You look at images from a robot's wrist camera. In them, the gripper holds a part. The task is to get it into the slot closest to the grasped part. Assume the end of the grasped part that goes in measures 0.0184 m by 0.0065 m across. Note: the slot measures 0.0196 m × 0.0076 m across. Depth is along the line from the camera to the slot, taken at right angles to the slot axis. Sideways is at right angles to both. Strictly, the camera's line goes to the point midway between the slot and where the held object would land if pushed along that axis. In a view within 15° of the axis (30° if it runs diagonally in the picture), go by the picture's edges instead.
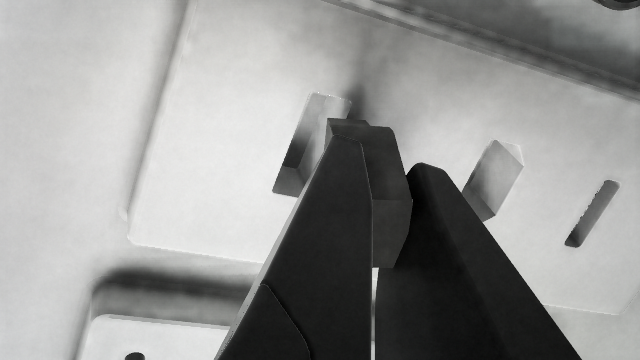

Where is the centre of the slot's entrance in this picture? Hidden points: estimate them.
[311, 148]
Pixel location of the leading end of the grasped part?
[340, 172]
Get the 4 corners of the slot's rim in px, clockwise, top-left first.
[311, 90], [353, 102], [311, 200], [271, 192]
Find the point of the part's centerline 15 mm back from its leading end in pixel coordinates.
[358, 204]
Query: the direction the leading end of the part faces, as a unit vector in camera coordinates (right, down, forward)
[-0.14, -0.33, 0.93]
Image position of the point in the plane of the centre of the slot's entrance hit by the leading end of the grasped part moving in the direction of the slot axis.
[335, 163]
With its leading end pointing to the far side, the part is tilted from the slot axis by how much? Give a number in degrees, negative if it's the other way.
14
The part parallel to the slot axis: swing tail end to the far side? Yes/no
yes
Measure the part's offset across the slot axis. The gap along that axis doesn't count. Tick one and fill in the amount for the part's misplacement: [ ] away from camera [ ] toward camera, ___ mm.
Away from camera, 5.0 mm
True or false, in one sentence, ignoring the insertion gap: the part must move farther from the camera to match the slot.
False, it must not move farther from the camera.
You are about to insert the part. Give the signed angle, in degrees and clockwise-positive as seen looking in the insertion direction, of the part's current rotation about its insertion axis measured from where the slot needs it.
-13°
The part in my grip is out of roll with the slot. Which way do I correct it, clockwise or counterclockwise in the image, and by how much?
Clockwise, by 13°.
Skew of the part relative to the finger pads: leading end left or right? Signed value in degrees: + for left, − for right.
0
